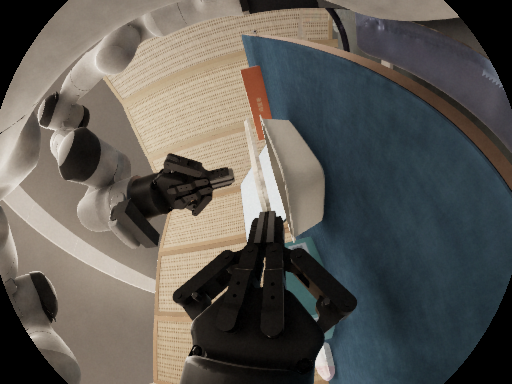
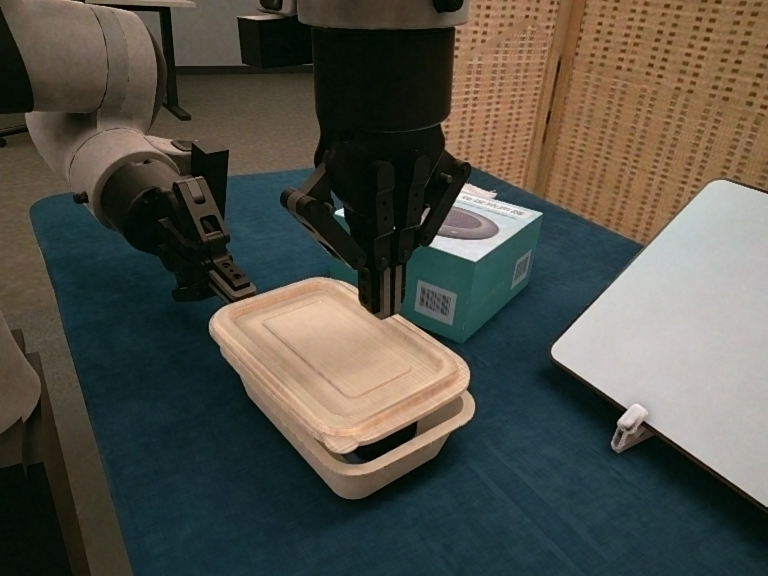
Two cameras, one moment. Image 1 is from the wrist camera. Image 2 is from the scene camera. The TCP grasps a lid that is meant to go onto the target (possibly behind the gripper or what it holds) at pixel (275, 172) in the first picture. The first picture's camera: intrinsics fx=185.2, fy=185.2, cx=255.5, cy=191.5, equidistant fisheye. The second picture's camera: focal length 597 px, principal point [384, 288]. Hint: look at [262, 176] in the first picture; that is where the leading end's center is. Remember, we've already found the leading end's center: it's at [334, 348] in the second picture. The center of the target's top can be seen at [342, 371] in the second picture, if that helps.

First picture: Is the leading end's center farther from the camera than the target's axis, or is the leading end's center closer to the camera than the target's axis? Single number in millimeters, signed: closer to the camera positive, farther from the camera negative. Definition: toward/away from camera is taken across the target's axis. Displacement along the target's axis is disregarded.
7

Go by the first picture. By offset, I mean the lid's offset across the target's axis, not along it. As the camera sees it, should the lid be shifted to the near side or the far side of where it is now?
the far side

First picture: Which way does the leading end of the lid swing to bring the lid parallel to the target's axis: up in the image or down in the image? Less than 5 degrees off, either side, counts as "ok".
ok

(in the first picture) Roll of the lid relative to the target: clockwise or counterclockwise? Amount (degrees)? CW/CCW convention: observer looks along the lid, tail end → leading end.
1 degree counterclockwise

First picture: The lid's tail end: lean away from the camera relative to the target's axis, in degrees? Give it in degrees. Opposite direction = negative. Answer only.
-1

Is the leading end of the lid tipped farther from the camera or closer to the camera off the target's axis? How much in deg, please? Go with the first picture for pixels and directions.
1 degree farther
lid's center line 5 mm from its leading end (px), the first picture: [259, 176]
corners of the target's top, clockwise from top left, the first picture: [258, 110], [285, 178], [295, 251], [271, 170]
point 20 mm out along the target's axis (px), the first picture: [262, 176]
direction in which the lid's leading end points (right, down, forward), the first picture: [0.97, -0.23, -0.05]
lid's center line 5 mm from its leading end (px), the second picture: [334, 342]
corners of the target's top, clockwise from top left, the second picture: [205, 338], [340, 296], [494, 407], [344, 489]
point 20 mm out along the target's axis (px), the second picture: [343, 348]
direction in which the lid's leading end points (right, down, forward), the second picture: [-0.05, 0.88, 0.48]
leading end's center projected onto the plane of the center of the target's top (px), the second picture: [333, 369]
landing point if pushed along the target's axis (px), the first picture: [276, 172]

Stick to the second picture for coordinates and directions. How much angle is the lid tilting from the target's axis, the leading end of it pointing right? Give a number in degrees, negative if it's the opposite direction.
1
